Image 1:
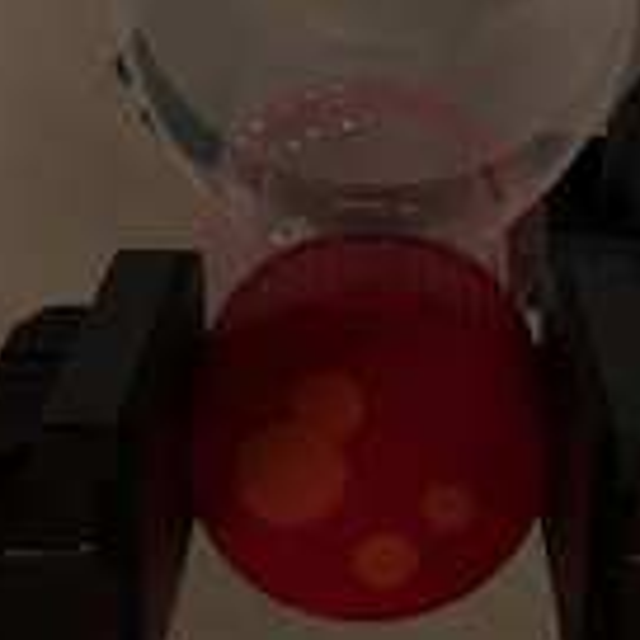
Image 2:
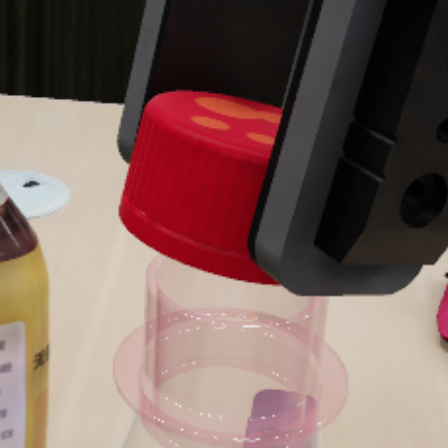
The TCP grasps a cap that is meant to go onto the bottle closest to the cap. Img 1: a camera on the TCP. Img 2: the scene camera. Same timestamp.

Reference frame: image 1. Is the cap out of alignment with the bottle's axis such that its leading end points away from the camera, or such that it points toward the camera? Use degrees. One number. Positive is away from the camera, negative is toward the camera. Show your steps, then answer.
Leading end at [370, 386]
10 mm back along its center line: [370, 436]
If it were straight, that would be at [371, 458]
The difference has a component of 20.7 px toward the camera
At about 9.96 px/mm, that's 20.7 / 9.96 = 2.1 mm
Its rear end leans asin(2.1 / 10) = 12° that way, so its leading end points away from the camera
=> 12

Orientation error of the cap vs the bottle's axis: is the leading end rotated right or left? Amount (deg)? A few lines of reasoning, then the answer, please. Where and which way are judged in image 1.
Leading end at [370, 386]
10 mm back along its center line: [370, 436]
If it were straight, that would be at [371, 458]
The difference has a component of 0.6 px left
At about 12.35 px/mm, that's 0.6 / 12.35 = 0.0 mm
Its rear end leans asin(0.0 / 10) = 0° that way
=> 0°

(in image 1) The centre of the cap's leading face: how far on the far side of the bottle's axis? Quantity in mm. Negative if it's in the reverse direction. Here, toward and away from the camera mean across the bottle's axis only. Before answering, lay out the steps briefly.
Image 1: leading end at [370, 386], bottle at [371, 322]
Image 2: leading end at [226, 236], bottle at [237, 277]
Let g be the gap along the axis, d the offset away from image 1's camera, and s the offset to the right in image 1
s ≈ -0.2 mm
In image 1 it looks 5.5 mm out along the axis: 0.55 g + 0.83 d = 5.5
In image 2 it looks 5.2 mm out along the axis: 0.88 g - 0.28 d - 0.39 s = 5.2
Solving: g = 6.5 mm, d = 2.3 mm
=> 2.3
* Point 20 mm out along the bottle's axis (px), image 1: [373, 462]
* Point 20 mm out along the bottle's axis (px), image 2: [251, 139]
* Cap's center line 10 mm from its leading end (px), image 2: [246, 165]
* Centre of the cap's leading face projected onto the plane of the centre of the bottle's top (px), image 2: [222, 280]
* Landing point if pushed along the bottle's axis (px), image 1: [369, 343]

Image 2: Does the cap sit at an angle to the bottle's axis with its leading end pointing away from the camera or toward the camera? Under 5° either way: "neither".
Toward

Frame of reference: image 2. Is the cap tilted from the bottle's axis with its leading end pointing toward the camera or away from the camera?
Toward

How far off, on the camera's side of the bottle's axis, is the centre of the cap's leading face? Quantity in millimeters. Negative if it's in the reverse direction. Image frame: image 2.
1.2

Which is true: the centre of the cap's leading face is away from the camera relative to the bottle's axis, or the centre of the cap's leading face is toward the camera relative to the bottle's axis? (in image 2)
Toward

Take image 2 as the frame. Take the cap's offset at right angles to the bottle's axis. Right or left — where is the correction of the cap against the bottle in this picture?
Right

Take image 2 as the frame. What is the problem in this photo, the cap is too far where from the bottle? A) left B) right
A
